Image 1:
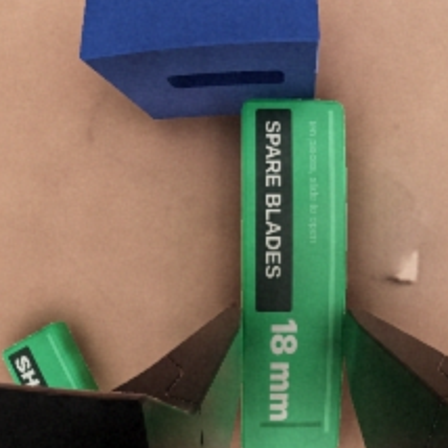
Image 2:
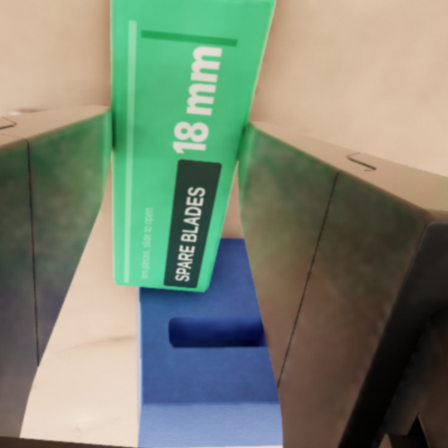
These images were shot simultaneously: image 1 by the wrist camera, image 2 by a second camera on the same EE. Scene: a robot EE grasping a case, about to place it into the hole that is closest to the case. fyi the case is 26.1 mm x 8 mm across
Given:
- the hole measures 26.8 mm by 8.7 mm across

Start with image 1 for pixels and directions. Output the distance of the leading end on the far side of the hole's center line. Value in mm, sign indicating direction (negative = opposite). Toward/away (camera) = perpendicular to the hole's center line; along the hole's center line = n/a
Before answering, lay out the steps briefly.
Image 1: leading end at (292, 102), hole at (225, 79)
Image 2: leading end at (161, 278), hole at (219, 331)
Let g be the gap along the axis, d the offset away from image 1's camera, and s the offset to the right in image 1
s ≈ 16.2 mm
In image 1 it looks 5.7 mm out along the axis: 0.93 g + 0.36 d - 0.03 s = 5.7
In image 2 it looks 9.2 mm out along the axis: 0.47 g + 0.86 d - 0.22 s = 9.2
Solving: g = 1.1 mm, d = 14.2 mm
=> +14.2
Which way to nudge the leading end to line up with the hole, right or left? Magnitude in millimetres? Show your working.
Leading end at (292, 102), hole at (225, 79)
Gap along the axis ≈ 1.1 mm
Pushed straight in, it lands at (292, 98)
Its miss has a component of 66.3 px right
Scale that way ≈ 4.1 px/mm
Offset = 66.3 / 4.1 = 16.2 mm
=> 16.2 mm left
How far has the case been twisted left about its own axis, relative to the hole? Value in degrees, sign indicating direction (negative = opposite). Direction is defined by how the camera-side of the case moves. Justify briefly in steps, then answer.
Across its leading end, its midline runs from (243, 101) to (341, 103)
Matched to the hole, that would run from (243, 103) to (341, 102)
So it's rolled about 6° right
=> -6
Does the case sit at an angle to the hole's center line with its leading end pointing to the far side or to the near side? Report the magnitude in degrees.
0 degrees
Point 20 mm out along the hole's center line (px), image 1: (225, 162)
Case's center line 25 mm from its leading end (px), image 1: (293, 196)
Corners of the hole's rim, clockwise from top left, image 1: (164, 76), (283, 70), (285, 83), (174, 88)
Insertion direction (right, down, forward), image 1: [0.00, -1.00, -0.06]
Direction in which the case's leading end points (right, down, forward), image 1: [0.00, -1.00, -0.05]
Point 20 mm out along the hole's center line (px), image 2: (230, 294)
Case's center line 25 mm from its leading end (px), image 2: (167, 225)
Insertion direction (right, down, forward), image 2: [-0.08, 0.58, 0.81]
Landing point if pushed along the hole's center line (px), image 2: (160, 280)
